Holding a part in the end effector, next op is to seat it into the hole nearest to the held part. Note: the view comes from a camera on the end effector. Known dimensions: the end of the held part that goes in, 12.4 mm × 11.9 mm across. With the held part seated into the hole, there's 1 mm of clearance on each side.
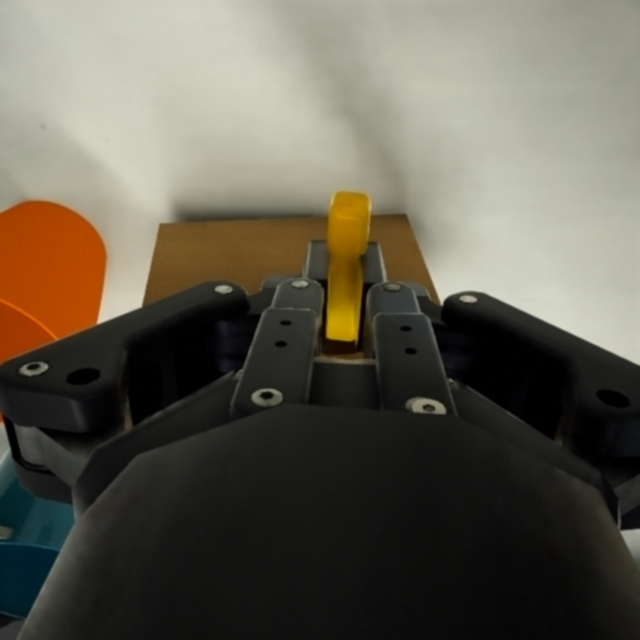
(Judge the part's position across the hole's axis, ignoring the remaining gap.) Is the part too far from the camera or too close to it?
Too far from the camera, by 2.9 mm.
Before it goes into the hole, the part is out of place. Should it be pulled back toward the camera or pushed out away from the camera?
Pulled back
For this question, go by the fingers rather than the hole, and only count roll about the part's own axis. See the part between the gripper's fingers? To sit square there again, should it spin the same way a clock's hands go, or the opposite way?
It should spin the opposite way to a clock's hands, by 5°.
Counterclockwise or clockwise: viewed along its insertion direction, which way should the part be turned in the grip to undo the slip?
It should be turned counterclockwise in the grip.
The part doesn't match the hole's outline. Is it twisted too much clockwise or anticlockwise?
clockwise
